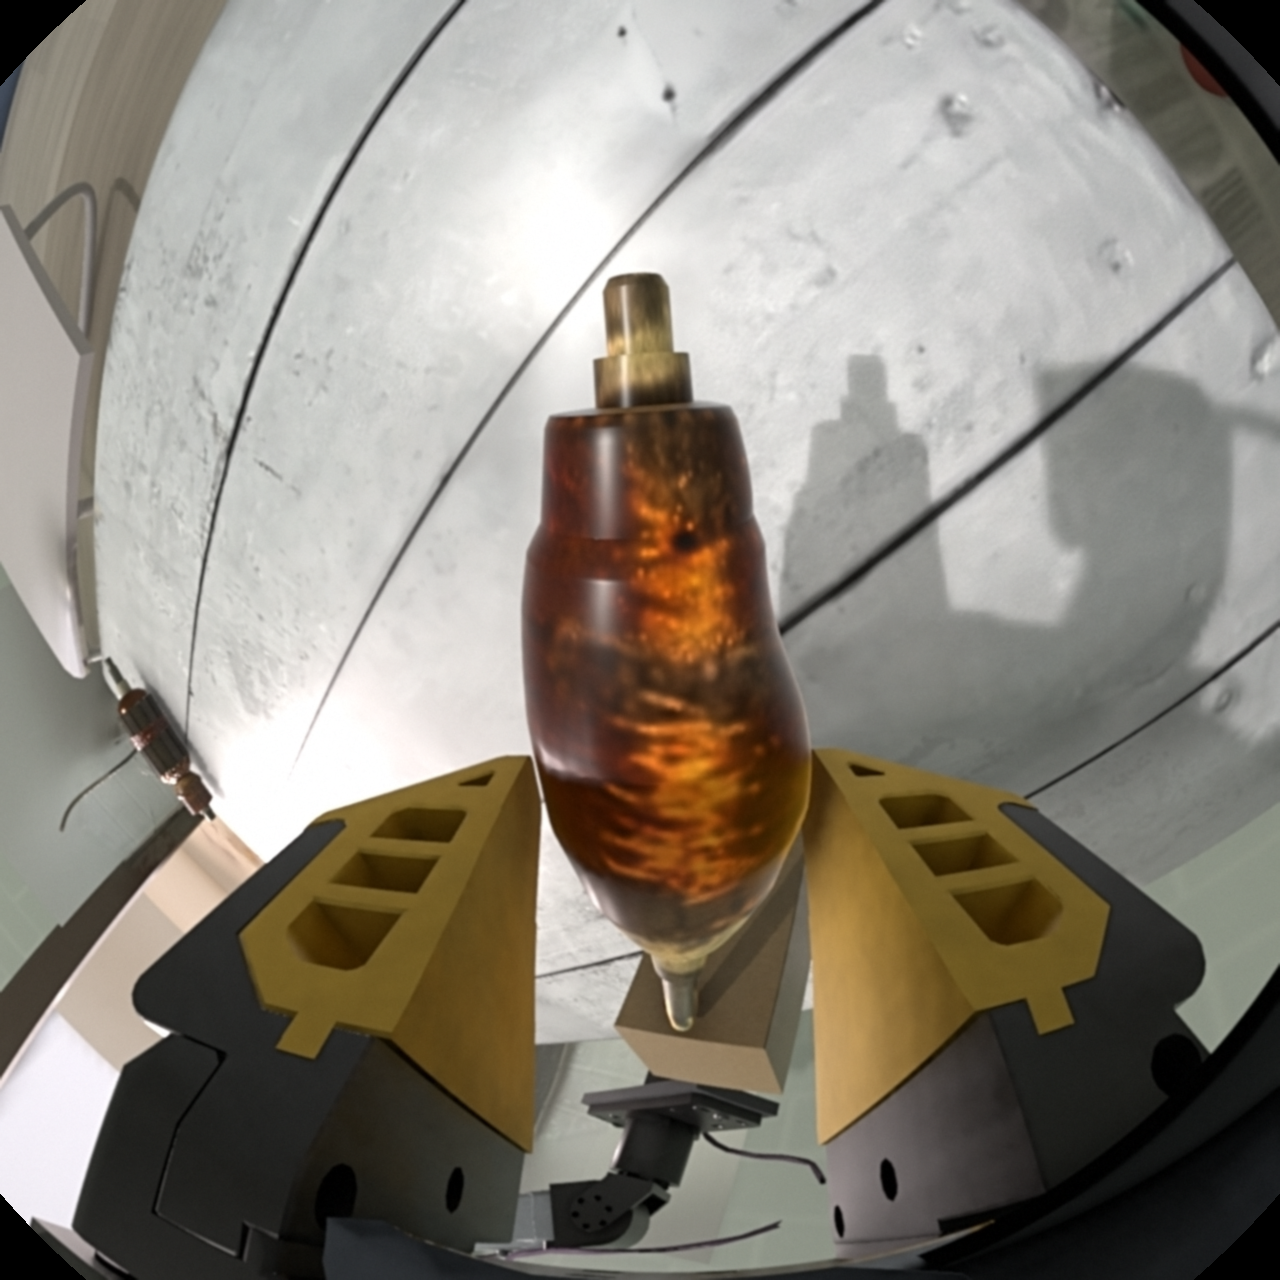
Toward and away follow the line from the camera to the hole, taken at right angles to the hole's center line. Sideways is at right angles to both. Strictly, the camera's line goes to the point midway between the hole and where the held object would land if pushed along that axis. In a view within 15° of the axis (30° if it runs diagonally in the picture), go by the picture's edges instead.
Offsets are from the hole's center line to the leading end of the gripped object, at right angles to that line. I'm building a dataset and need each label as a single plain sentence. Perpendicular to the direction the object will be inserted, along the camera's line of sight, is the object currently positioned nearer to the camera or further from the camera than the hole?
It is positioned nearer to the camera.
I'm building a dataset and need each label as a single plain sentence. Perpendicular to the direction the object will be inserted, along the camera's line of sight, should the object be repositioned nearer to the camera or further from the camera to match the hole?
It should be repositioned further from the camera.
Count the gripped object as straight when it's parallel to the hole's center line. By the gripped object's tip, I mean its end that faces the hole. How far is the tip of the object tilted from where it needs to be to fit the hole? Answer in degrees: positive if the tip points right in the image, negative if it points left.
-11°
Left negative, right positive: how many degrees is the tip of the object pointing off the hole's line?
-11°
